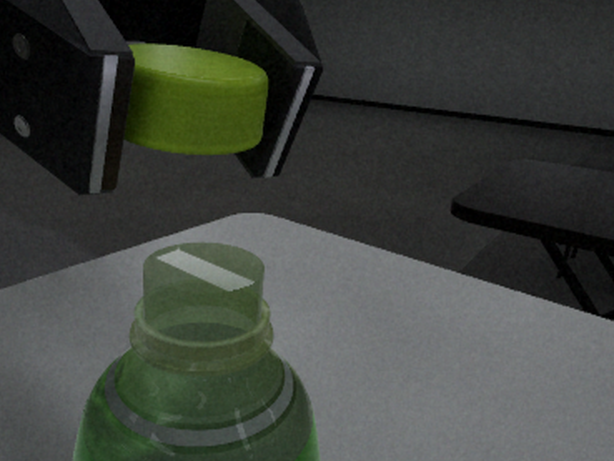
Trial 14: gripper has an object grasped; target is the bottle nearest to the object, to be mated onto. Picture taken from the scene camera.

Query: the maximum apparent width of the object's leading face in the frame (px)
161 px
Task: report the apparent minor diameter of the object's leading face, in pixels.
49 px
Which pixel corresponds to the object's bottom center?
(184, 125)
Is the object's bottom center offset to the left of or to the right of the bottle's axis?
Left
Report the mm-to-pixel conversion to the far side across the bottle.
2.0
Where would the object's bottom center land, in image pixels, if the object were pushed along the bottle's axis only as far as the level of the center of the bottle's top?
(182, 265)
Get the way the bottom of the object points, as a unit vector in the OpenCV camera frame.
[-0.15, 0.87, 0.46]
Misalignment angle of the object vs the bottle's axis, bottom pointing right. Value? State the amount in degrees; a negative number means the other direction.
-4.1
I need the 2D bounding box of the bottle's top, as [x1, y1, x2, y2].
[142, 242, 264, 293]
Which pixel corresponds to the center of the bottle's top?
(204, 264)
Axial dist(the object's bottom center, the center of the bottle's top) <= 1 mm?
No
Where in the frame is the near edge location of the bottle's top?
(205, 293)
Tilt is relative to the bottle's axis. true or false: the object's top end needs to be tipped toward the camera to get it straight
false
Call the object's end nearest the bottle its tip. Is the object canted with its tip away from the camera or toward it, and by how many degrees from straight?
Tip away from the camera, 8.8°
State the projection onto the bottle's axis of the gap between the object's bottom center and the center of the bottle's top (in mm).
29.3 mm
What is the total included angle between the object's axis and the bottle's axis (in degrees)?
9.7°
